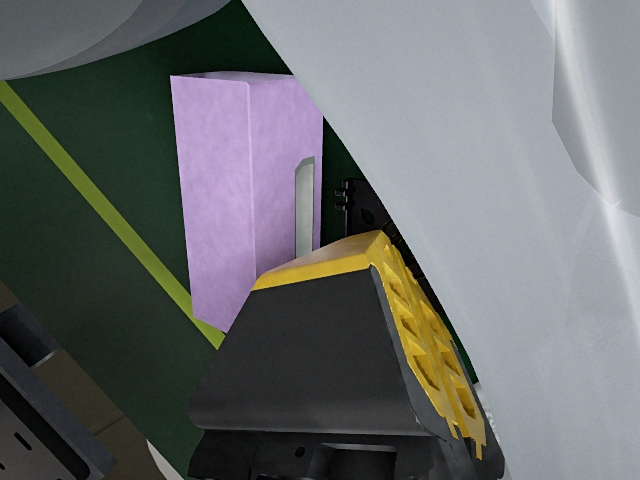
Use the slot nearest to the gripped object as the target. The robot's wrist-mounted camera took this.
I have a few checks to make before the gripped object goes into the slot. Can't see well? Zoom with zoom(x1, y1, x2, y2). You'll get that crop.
zoom(230, 120, 470, 360)
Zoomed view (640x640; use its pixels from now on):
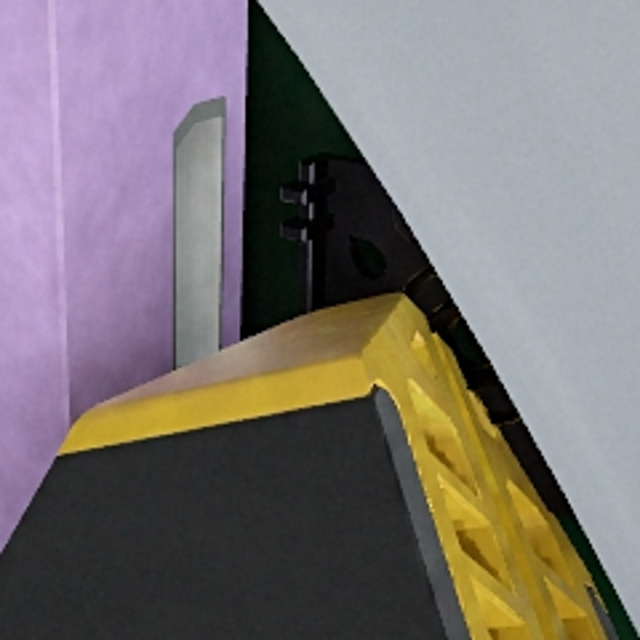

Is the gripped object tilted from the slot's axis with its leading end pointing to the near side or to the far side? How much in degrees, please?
Far side, 0.3 deg

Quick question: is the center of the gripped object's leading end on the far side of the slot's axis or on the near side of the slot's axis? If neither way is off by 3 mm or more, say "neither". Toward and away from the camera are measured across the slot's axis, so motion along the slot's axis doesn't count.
Near side
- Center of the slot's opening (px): (198, 262)
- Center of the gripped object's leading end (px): (298, 306)
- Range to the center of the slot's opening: 16.7 cm
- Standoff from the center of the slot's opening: 21 mm
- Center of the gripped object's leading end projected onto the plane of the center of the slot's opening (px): (166, 269)
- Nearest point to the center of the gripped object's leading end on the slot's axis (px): (328, 297)
